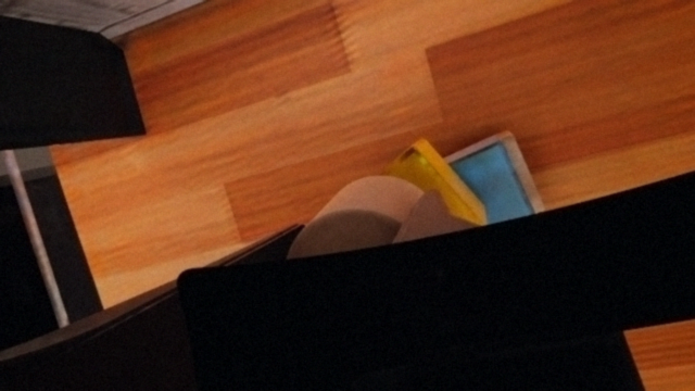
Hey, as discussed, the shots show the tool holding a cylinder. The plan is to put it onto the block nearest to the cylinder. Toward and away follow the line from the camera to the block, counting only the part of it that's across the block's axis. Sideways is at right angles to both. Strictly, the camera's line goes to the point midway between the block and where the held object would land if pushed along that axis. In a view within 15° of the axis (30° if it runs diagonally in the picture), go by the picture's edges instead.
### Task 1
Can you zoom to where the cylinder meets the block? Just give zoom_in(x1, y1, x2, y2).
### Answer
zoom_in(250, 50, 590, 390)
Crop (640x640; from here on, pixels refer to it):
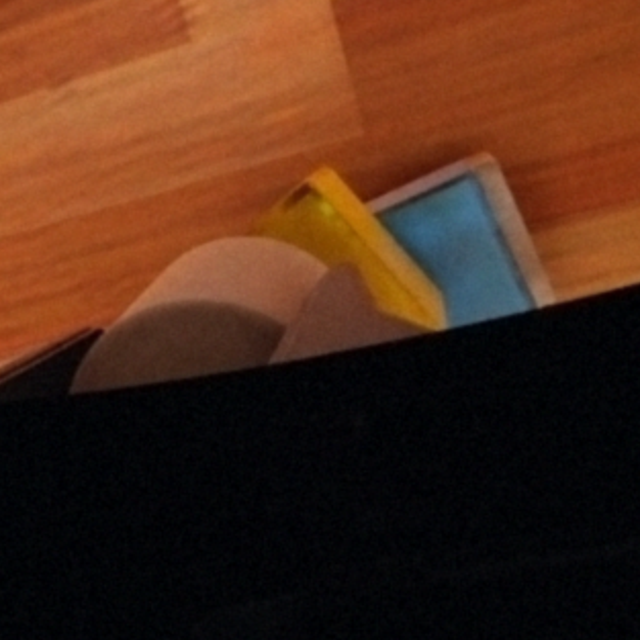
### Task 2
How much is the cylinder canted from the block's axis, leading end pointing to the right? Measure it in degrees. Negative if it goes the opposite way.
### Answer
-3
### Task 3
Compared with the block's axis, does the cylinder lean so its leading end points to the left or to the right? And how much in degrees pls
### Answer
3° left
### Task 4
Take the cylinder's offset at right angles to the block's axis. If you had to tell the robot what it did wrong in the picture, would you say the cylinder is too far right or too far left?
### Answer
I'd say it's too far left.
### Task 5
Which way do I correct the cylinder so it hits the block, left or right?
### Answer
right
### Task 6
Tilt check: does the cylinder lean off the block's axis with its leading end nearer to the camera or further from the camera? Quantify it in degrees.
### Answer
3° nearer
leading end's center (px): [250, 347]
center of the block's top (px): [295, 328]
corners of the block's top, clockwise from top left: [149, 316], [307, 177], [452, 341], [285, 471]
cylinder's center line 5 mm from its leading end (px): [244, 360]
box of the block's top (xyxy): [149, 177, 452, 471]
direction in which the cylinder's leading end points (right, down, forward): [0.22, -0.24, 0.95]
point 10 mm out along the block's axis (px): [286, 346]
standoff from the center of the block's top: 13.4 mm
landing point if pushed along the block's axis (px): [267, 323]
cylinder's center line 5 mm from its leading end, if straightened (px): [243, 358]
